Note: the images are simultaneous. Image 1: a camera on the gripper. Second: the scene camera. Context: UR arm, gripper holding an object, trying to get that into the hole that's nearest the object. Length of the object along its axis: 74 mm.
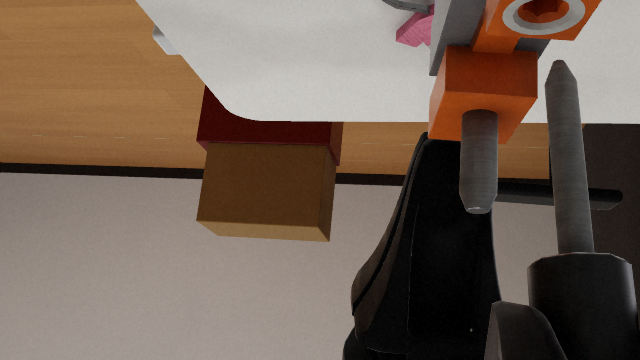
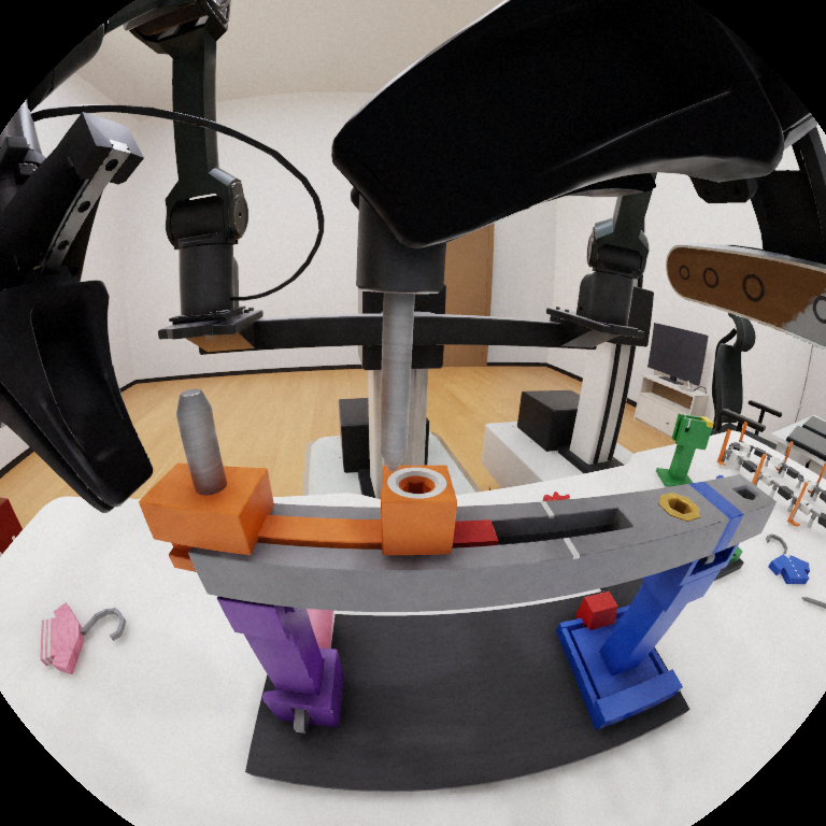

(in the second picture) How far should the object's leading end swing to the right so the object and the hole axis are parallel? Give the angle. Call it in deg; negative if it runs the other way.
1

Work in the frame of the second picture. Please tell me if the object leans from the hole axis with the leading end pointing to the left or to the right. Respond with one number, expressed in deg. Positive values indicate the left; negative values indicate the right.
1

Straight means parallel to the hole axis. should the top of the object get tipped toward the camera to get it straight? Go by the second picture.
no

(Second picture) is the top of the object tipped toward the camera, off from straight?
yes

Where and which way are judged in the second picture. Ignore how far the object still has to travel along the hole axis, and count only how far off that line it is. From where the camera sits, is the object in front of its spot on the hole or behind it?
in front

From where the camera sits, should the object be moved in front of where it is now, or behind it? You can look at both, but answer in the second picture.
behind

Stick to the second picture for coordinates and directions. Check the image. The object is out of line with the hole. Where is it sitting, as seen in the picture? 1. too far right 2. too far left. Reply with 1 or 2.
2

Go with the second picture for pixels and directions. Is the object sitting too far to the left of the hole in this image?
Yes
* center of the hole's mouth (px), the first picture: (542, 14)
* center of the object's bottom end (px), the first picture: (558, 61)
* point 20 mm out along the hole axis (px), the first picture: (543, 110)
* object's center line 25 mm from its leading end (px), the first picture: (569, 181)
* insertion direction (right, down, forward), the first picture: [0.10, -0.95, 0.30]
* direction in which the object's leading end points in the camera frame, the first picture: [0.04, -0.95, 0.32]
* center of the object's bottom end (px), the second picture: (393, 469)
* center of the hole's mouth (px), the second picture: (417, 481)
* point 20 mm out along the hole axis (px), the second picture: (419, 407)
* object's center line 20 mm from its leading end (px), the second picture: (395, 388)
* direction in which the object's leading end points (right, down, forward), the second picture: [-0.05, 0.91, 0.40]
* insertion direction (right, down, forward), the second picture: [-0.03, 0.94, 0.35]
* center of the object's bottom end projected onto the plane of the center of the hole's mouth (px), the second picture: (393, 492)
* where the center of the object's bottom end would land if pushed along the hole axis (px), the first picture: (558, 33)

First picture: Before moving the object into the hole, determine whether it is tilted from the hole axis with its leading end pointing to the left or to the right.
left

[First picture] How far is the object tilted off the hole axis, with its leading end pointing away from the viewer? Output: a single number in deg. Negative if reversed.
0
